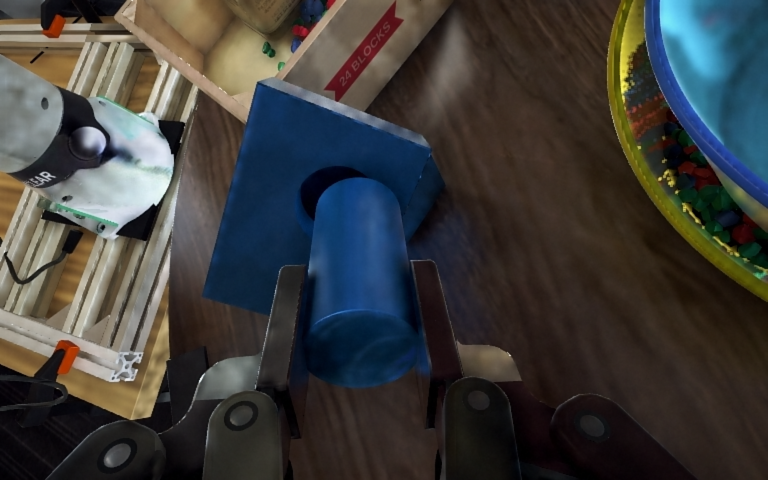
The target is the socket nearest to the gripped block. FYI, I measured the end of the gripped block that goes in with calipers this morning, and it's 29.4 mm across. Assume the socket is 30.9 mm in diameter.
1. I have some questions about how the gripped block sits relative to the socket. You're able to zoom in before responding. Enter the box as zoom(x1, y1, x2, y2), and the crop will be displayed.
zoom(160, 100, 510, 450)
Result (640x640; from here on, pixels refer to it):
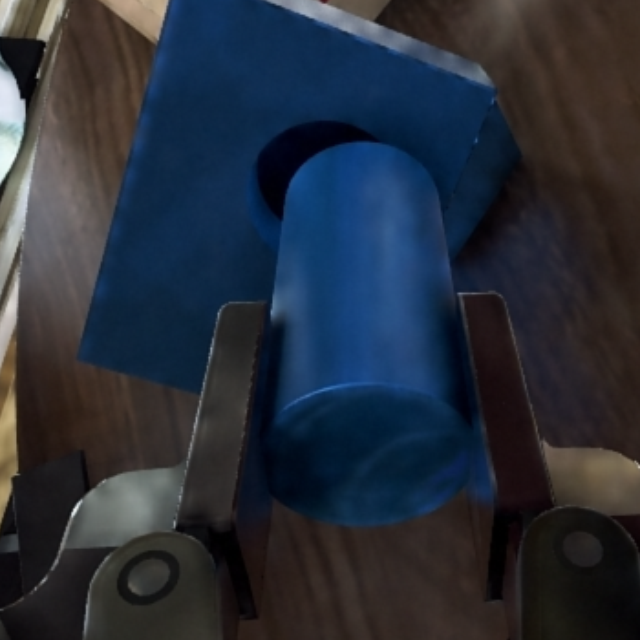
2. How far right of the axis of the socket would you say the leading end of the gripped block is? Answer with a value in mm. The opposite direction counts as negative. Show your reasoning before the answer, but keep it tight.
Leading end at (362, 208), socket at (326, 198)
Gap along the axis ≈ 4.1 mm
Pushed straight in, it lands at (362, 200)
Its miss has a component of 35.7 px right
Scale that way ≈ 5.13 px/mm
Offset = 35.7 / 5.13 = 7.0 mm
Final answer: 7.0
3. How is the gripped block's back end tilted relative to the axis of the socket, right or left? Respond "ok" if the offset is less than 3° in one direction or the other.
ok
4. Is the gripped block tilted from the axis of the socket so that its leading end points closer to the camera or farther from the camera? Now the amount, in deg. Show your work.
Leading end at (362, 208)
50 mm back along its center line: (366, 405)
If it were straight, that would be at (362, 338)
The difference has a component of 72.9 px farther from the camera
At about 6.25 px/mm, that's 72.9 / 6.25 = 11.7 mm
Its back end leans asin(11.7 / 50) = 14° that way, so its leading end points closer to the camera
Final answer: Closer, 14°
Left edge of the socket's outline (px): (246, 193)
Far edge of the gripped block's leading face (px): (357, 268)
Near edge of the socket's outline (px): (330, 120)
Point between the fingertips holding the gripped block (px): (365, 343)
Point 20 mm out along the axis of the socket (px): (322, 237)
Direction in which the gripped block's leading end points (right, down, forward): [-0.06, -0.61, 0.79]
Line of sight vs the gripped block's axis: 34°
